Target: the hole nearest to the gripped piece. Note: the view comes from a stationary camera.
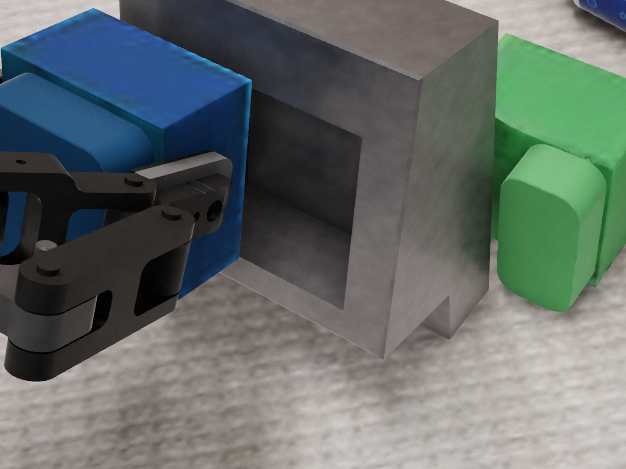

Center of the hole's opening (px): (266, 187)
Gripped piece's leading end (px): (167, 134)
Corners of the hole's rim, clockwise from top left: (186, 58), (362, 137), (343, 310), (186, 229)
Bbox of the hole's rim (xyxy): [186, 58, 362, 310]
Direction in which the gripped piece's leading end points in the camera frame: [0.60, -0.45, 0.66]
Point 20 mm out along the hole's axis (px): (226, 217)
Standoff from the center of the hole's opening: 11.2 mm
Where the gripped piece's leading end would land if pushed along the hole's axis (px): (190, 119)

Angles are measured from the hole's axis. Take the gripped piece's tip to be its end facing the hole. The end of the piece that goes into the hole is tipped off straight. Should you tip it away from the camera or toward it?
toward

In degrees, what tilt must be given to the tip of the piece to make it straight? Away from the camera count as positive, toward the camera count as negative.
-2°

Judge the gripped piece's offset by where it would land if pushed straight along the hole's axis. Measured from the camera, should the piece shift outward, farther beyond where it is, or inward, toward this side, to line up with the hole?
Inward

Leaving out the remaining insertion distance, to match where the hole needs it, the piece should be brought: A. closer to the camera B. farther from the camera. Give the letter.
A

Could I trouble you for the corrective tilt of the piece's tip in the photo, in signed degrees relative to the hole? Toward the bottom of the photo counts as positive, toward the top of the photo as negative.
-3°
